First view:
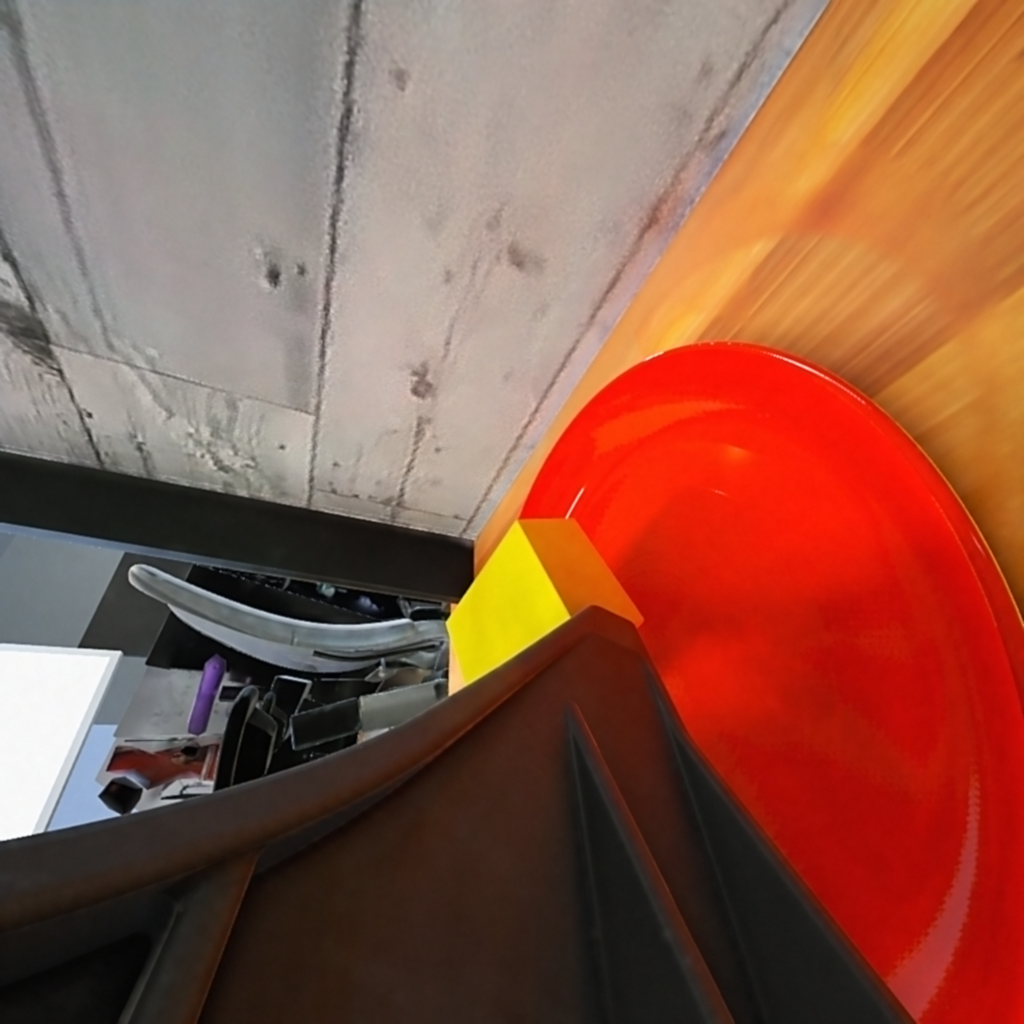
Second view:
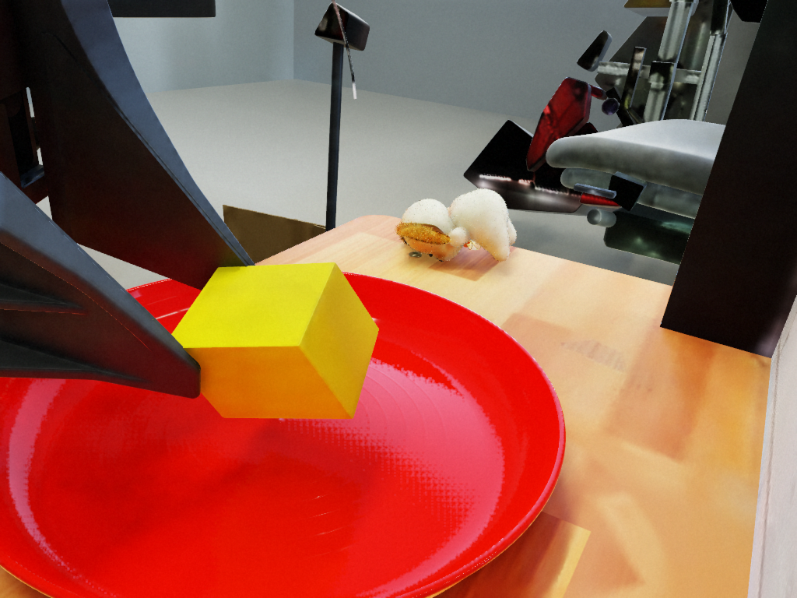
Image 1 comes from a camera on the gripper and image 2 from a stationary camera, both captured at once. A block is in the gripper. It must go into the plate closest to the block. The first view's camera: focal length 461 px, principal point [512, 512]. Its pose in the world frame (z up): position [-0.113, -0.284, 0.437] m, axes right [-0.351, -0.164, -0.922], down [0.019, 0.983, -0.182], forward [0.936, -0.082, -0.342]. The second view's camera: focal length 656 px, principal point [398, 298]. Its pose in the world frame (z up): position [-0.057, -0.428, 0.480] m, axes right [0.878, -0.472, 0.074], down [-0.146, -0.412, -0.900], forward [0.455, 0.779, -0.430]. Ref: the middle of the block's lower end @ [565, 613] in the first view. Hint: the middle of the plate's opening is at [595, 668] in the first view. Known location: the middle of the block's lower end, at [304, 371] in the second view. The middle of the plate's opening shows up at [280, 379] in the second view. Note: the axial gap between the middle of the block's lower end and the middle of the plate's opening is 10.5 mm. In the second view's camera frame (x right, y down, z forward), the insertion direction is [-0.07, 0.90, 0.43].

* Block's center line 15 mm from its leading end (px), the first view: [524, 608]
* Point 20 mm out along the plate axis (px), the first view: [531, 663]
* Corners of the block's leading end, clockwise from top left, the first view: [574, 517], [646, 621], [554, 717], [506, 607]
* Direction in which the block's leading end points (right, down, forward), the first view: [0.79, 0.21, 0.57]
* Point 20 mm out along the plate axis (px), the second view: [279, 325]
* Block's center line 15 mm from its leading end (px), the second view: [293, 332]
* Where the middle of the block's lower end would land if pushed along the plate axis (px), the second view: [304, 400]
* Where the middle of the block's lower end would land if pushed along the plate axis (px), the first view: [596, 617]
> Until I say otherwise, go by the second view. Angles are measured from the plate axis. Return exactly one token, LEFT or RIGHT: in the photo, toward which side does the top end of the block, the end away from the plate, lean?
LEFT
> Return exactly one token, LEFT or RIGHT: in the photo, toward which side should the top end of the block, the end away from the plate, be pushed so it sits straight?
RIGHT
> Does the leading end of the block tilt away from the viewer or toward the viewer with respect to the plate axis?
Away
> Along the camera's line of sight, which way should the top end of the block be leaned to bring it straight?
Away from the camera
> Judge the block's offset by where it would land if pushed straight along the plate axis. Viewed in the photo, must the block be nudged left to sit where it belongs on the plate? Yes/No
Yes
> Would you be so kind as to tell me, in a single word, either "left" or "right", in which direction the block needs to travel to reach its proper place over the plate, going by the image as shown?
left
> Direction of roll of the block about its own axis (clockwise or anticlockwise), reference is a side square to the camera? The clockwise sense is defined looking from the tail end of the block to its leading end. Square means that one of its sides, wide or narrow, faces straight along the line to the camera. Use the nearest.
Clockwise
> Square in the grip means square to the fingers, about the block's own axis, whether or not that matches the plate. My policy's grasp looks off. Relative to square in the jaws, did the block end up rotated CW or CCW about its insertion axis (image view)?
CCW
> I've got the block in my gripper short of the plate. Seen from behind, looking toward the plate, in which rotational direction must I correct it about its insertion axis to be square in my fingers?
Clockwise
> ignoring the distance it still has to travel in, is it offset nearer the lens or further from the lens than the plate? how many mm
nearer the lens, 12.0 mm
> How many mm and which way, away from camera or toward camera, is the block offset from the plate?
12.0 mm toward the camera.
